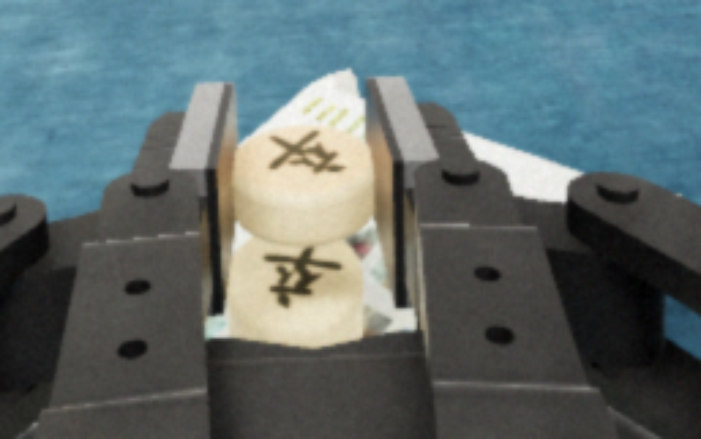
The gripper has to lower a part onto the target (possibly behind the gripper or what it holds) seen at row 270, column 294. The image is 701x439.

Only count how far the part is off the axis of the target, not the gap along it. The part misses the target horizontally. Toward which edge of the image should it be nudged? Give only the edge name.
left
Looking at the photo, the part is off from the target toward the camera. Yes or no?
Yes
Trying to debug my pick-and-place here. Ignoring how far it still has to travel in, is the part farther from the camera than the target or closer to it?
Closer
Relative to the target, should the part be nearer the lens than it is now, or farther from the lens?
Farther
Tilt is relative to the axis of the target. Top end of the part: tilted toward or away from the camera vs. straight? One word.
away
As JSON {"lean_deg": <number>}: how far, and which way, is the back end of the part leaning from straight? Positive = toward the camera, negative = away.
{"lean_deg": -11.3}
